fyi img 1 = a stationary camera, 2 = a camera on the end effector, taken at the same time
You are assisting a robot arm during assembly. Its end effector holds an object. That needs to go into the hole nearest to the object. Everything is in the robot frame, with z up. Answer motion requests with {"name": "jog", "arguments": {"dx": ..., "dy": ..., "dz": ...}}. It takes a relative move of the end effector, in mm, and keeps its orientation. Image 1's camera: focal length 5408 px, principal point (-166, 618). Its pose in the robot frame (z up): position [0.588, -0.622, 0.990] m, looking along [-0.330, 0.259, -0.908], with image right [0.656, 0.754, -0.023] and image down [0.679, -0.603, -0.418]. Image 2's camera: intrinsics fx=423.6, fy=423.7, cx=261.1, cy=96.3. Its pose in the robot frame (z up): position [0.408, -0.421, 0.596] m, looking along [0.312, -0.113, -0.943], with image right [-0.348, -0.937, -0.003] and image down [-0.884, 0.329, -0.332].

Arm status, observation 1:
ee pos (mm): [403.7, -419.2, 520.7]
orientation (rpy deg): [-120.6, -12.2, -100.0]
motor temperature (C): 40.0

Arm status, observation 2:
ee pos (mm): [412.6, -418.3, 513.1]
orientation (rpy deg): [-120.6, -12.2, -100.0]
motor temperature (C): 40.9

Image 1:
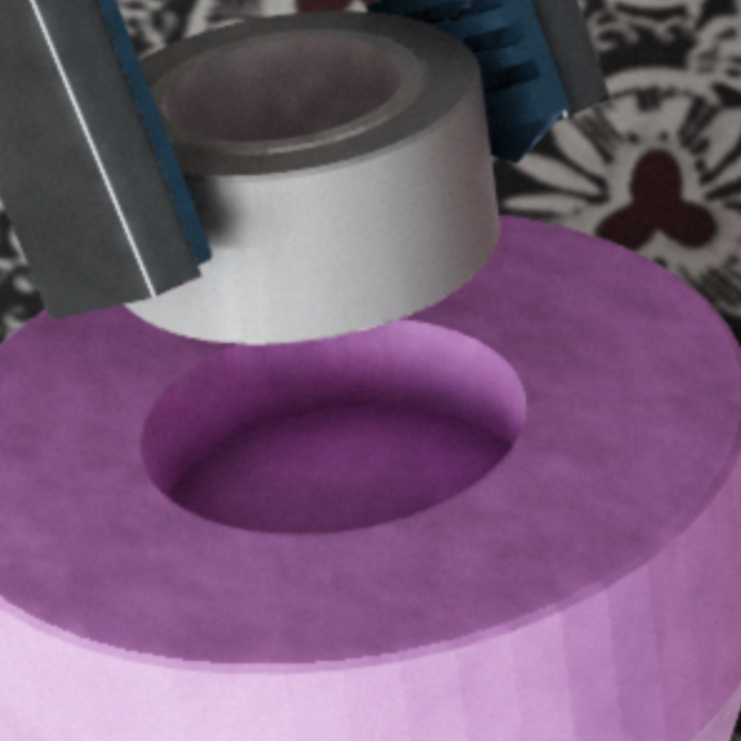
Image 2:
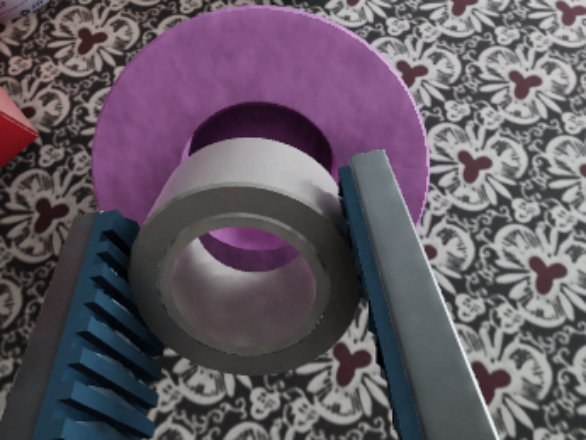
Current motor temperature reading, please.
40.9 C
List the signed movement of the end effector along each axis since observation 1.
[8.9, 0.9, -7.6]
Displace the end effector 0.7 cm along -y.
{"name": "jog", "arguments": {"dx": 0.0, "dy": -7.0, "dz": 0.0}}
